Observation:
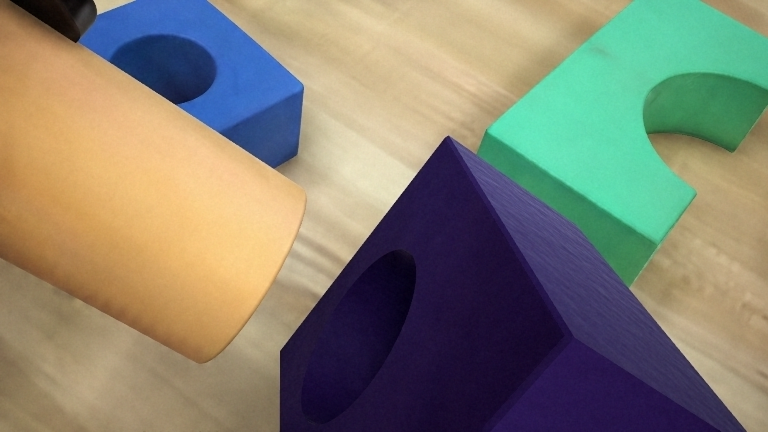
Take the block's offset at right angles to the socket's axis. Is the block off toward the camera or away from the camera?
toward the camera
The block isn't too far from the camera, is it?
No, it isn't.
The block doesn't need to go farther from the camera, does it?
Yes, it does.
